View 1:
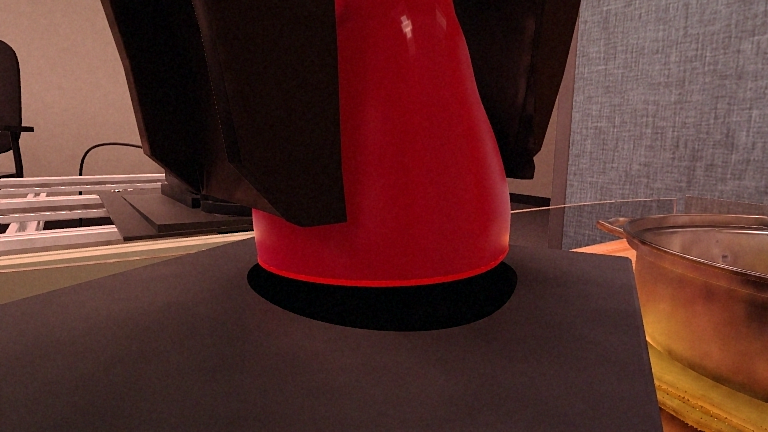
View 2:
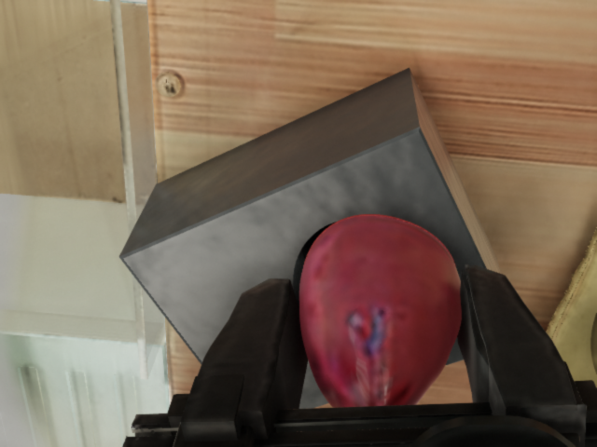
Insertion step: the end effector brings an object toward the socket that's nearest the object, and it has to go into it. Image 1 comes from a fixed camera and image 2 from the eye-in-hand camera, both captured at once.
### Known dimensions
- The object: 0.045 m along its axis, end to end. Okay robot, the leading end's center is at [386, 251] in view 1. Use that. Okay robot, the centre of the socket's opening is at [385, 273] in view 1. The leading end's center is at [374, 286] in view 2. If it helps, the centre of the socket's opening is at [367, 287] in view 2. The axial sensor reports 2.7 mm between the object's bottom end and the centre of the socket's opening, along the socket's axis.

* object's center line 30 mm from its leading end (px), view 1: [378, 59]
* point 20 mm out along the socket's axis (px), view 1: [387, 142]
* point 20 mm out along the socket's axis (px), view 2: [367, 336]
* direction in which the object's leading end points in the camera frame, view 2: [0.09, -0.46, 0.89]
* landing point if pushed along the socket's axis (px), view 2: [374, 280]
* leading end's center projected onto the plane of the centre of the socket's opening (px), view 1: [386, 268]
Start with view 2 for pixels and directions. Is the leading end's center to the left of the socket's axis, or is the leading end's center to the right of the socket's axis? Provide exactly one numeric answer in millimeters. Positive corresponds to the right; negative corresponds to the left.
+2
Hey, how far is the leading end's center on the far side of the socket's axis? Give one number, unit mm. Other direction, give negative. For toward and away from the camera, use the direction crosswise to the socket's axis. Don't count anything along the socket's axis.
-2
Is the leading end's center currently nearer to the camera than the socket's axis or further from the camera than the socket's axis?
nearer
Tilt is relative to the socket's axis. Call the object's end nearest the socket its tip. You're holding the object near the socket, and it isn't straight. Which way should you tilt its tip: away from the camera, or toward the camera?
toward
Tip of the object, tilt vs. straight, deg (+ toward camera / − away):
-4°
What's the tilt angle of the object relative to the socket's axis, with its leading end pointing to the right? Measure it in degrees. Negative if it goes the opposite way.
+1
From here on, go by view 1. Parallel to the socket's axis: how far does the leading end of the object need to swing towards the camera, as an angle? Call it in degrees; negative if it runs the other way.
-3
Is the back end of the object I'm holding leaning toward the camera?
No.
